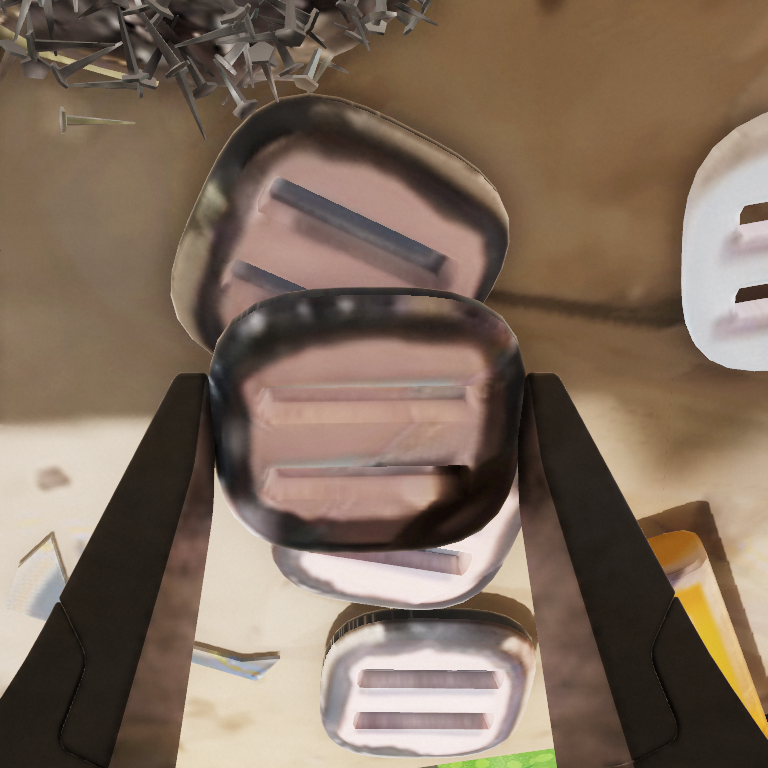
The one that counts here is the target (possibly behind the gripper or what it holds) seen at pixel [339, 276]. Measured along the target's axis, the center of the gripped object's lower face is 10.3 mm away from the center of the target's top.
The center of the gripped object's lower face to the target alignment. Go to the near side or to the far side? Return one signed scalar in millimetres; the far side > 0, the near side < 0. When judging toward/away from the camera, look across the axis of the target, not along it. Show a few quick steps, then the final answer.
Leading end at (367, 416), target at (339, 276)
Gap along the axis ≈ 10.3 mm
Pushed straight on, it lands at (364, 377)
Its miss has a component of 102.2 px to the far side
Scale that way ≈ 5.64 px/mm
Offset = 102.2 / 5.64 = 18.1 mm
Final answer: -18.1

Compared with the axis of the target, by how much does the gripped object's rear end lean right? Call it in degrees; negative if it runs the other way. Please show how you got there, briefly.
Leading end at (367, 416)
10 mm back along its center line: (369, 459)
If it were straight, that would be at (369, 459)
The difference has a component of 0.6 px left
At about 7.18 px/mm, that's 0.6 / 7.18 = 0.1 mm
Its rear end leans asin(0.1 / 10) = 1° that way, so its leading end points right
Final answer: -1

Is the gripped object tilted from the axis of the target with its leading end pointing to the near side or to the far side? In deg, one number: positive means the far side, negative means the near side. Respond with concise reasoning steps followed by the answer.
If it were straight, the gripped object would be seen about 37° from end-on
It's seen about 36° from end-on
Its rear end leans 37 - 36 = 1° to the near side, so its leading end points to the far side
Final answer: 1
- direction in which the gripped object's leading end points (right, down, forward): [-0.04, -0.56, 0.83]
